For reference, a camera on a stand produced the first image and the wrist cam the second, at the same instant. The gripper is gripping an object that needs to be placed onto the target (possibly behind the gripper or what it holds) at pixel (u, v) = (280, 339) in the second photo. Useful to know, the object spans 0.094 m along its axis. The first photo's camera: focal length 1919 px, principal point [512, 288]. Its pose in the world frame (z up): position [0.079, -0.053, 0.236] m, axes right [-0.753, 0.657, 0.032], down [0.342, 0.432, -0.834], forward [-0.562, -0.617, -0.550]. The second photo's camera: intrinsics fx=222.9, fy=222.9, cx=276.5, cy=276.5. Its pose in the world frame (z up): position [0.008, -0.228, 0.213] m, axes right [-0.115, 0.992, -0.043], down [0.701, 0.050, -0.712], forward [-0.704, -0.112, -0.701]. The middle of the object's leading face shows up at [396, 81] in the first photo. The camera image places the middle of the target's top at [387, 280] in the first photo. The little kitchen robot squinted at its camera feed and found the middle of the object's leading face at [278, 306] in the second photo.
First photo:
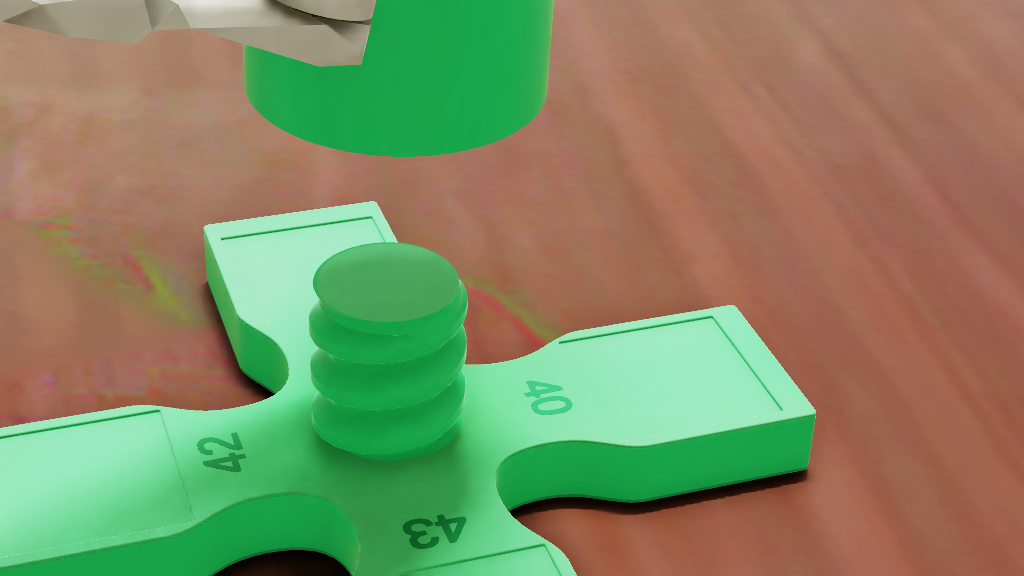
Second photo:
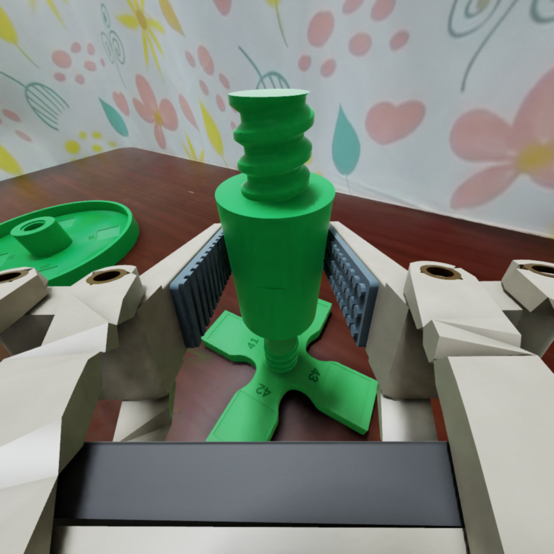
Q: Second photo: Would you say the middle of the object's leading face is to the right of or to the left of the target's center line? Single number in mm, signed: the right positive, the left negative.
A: 0.2

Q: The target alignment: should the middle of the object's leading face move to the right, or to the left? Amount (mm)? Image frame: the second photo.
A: left, 0.2 mm

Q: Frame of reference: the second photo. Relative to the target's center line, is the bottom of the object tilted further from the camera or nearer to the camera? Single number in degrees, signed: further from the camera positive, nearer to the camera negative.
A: -0.5

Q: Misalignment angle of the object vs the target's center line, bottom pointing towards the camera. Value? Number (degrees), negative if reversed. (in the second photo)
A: 0.5

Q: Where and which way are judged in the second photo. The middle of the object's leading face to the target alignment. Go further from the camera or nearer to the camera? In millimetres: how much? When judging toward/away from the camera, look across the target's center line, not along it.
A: nearer, 1.9 mm
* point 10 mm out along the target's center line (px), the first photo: [386, 222]
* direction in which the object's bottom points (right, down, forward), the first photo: [-0.05, 0.83, 0.55]
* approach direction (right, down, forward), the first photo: [-0.03, 0.83, 0.55]
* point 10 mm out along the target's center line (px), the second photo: [279, 331]
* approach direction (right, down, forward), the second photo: [0.04, 0.71, 0.70]
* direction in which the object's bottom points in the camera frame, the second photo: [0.02, 0.72, 0.69]
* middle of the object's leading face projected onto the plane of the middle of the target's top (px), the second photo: [280, 336]
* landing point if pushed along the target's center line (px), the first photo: [396, 275]
